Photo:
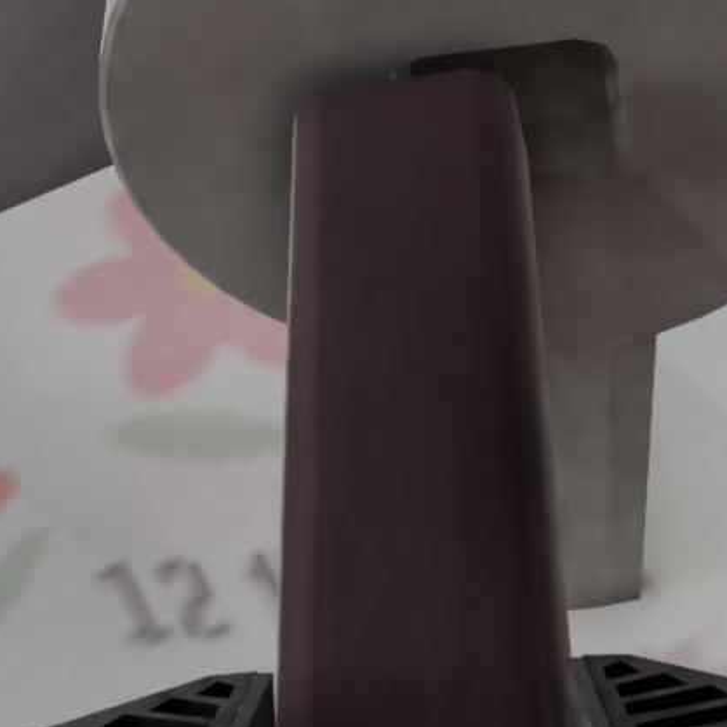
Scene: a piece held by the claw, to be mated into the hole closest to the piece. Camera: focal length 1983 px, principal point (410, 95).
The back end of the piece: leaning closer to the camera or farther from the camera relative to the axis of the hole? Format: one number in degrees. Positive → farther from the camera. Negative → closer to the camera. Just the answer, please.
-1

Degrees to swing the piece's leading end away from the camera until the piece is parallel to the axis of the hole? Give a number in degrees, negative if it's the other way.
-1

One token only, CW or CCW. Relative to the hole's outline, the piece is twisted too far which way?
CCW

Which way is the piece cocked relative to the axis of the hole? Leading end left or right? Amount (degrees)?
1° right

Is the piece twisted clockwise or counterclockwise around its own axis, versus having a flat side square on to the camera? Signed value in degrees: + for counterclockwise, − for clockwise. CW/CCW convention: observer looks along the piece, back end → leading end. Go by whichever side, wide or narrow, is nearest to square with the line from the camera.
10
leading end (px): (411, 140)
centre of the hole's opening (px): (507, 114)
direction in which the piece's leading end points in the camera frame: [-0.02, -0.69, 0.72]
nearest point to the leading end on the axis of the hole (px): (508, 133)
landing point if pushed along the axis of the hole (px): (410, 121)
